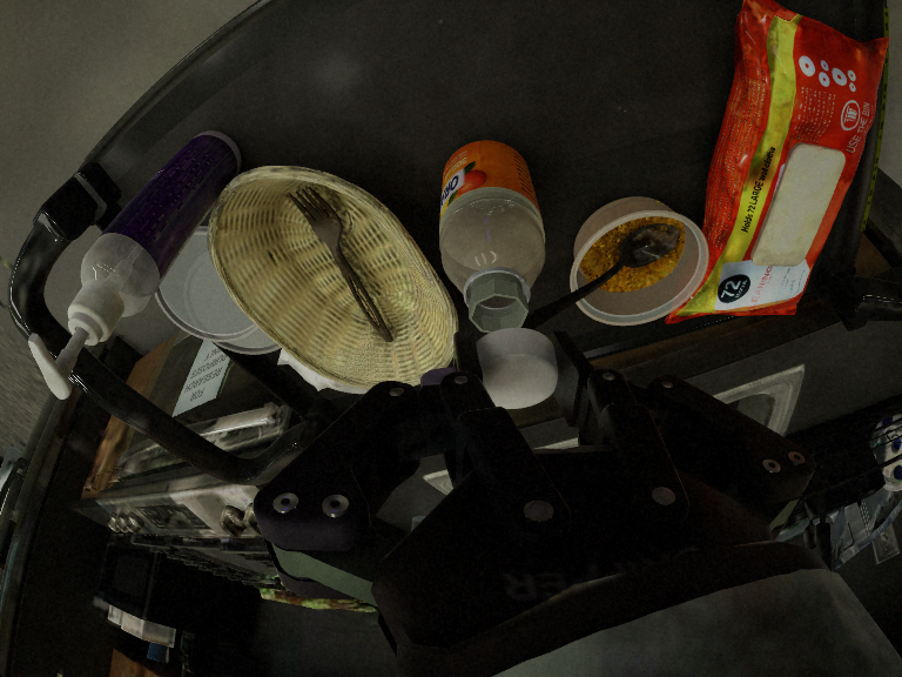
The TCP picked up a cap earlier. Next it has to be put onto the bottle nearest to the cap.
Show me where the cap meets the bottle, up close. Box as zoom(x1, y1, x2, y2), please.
zoom(390, 160, 640, 410)
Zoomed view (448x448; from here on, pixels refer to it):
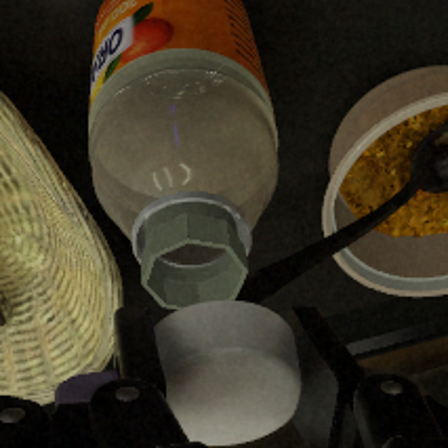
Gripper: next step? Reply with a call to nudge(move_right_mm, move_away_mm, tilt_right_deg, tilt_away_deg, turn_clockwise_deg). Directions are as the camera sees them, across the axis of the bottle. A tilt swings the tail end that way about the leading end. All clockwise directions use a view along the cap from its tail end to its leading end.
nudge(-3.8, 15.7, 1, 1, 0)
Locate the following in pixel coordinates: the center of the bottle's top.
[195, 278]
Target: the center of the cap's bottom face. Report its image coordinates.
[218, 353]
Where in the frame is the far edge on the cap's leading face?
[222, 398]
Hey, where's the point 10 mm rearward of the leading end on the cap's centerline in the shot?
[222, 389]
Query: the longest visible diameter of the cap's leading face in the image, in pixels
155 px
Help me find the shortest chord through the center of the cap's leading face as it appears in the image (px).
99 px
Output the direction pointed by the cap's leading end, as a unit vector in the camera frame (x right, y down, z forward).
[0.02, -0.74, 0.67]
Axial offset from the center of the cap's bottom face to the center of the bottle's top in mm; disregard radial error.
38.4 mm
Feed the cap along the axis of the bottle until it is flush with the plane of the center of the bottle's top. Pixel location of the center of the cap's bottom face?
[204, 233]
